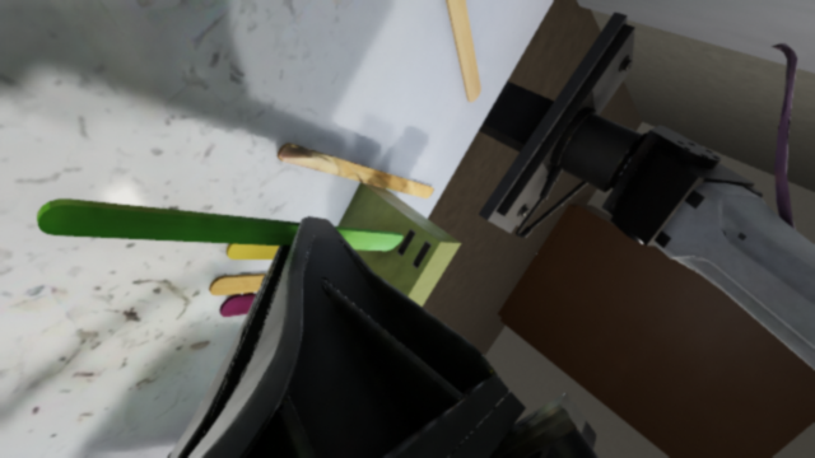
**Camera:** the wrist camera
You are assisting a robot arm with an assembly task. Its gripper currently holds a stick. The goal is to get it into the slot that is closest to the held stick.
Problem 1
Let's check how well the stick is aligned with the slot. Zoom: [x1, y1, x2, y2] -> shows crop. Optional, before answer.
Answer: [310, 160, 440, 290]
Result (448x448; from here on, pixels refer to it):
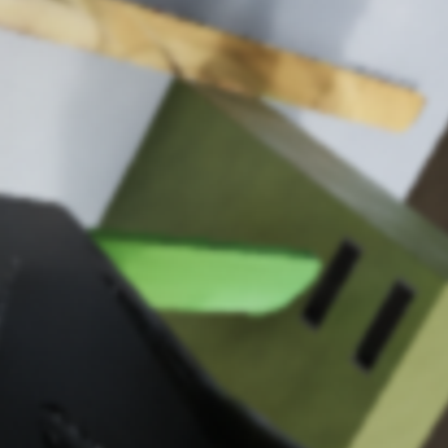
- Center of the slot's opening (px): (330, 284)
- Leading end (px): (302, 283)
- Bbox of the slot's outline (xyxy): [301, 239, 361, 328]
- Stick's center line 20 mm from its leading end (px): (222, 276)
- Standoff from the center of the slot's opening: 6.8 mm
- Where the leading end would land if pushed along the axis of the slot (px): (326, 284)
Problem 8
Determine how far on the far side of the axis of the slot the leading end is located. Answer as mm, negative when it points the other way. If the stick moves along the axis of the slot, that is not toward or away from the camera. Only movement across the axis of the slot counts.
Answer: 0.7
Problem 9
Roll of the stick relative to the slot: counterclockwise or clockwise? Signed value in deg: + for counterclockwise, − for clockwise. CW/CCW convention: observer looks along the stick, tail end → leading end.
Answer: -16
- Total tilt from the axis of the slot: 2°
